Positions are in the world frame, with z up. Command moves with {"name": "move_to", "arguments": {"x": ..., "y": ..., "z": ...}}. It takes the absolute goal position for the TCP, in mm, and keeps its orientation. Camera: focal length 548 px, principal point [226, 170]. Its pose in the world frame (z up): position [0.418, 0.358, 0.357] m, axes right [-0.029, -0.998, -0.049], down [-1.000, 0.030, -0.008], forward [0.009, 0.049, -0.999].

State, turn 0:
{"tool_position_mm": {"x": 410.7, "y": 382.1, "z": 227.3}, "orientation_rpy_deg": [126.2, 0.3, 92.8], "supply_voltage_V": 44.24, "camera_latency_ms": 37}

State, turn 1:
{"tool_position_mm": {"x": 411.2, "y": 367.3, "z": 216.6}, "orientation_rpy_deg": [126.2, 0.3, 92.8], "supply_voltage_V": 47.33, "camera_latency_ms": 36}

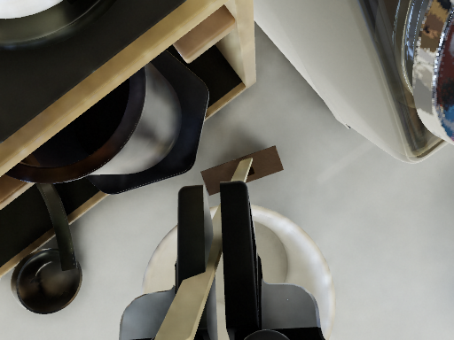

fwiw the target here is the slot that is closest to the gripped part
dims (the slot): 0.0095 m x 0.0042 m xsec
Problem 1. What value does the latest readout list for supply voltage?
47.33 V
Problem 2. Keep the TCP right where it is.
{"name": "move_to", "arguments": {"x": 411.2, "y": 367.3, "z": 216.6}}
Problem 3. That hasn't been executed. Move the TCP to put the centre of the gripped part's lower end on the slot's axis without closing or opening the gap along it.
{"name": "move_to", "arguments": {"x": 404.3, "y": 368.2, "z": 216.6}}
